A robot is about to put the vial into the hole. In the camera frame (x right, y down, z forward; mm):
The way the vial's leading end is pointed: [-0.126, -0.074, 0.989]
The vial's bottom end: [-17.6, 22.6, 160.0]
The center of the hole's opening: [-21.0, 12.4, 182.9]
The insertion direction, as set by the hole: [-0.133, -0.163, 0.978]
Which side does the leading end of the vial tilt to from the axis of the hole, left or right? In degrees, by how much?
0°
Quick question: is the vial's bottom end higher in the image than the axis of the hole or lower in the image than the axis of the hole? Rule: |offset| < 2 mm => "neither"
Lower
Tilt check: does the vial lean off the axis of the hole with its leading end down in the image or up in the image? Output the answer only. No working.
Down
